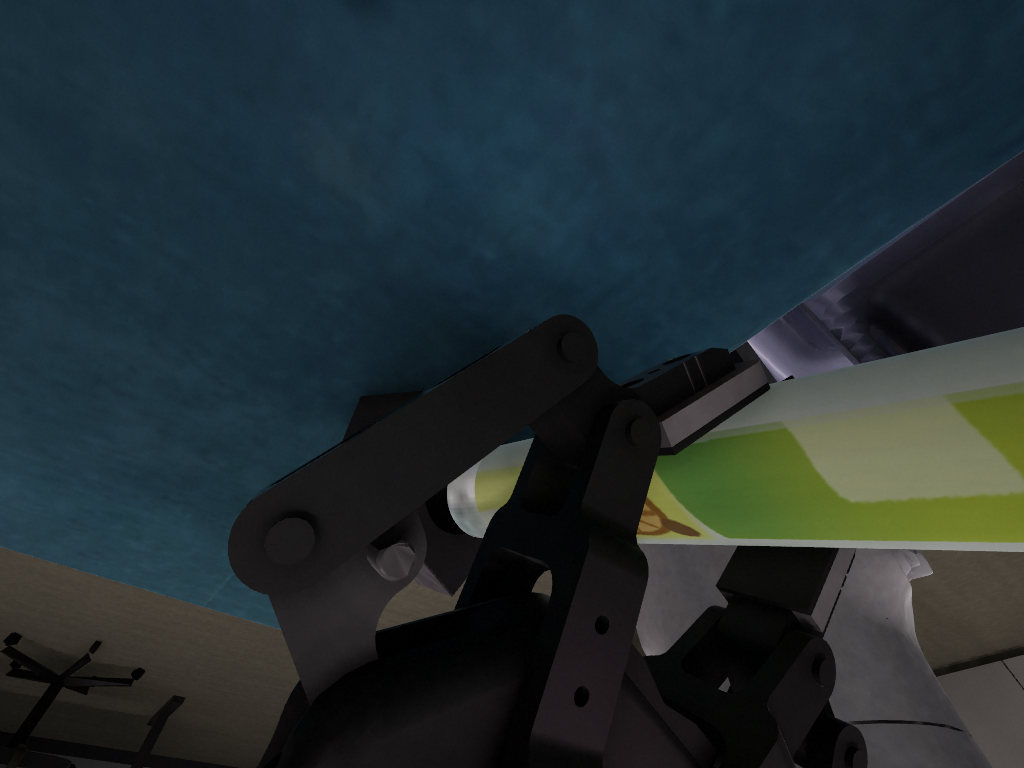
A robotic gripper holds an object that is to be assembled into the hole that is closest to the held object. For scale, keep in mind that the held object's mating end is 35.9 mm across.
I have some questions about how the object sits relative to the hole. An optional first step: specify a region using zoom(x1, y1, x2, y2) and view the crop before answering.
zoom(320, 200, 770, 650)
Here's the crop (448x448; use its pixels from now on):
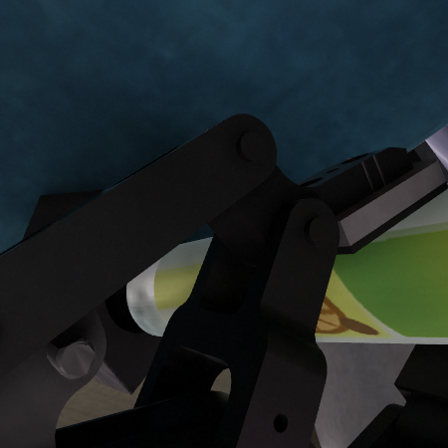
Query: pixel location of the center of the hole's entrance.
x=140, y=291
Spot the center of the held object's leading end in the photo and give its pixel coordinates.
x=159, y=292
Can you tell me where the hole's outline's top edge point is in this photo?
x=140, y=251
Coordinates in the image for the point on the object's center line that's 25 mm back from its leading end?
x=196, y=288
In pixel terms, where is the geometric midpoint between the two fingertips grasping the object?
x=446, y=239
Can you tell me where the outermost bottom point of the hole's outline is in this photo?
x=139, y=333
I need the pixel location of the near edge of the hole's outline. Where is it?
x=103, y=291
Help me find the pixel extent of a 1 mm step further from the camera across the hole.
1.9
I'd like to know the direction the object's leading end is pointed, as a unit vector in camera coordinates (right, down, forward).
[-0.64, 0.24, 0.73]
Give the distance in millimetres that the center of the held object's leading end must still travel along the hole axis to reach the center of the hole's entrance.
17.8 mm
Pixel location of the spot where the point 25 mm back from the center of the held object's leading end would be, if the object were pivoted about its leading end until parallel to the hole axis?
x=193, y=292
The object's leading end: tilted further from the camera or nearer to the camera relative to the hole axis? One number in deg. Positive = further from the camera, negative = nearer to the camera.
-3
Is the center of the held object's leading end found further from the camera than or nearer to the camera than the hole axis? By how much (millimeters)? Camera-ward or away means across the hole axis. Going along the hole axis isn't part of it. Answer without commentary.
0.9 mm nearer
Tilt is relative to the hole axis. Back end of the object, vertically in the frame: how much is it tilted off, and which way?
3°, up
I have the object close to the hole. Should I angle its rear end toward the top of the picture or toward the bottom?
Bottom
